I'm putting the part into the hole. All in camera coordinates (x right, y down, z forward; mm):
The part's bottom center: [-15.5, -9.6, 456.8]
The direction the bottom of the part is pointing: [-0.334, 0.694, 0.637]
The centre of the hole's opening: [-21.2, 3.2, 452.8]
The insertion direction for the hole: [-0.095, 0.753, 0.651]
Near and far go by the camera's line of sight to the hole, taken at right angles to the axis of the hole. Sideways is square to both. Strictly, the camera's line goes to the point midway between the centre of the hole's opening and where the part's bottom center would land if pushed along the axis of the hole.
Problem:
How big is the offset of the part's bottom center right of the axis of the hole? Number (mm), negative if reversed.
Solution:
4.7
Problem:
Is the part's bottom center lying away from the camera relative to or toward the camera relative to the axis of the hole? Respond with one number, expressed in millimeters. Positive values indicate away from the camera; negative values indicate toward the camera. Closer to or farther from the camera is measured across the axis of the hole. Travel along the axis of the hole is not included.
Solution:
11.6
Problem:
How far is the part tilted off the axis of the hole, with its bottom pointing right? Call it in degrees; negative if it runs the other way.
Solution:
-14
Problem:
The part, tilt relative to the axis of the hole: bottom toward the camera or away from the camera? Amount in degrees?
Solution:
1 degree away
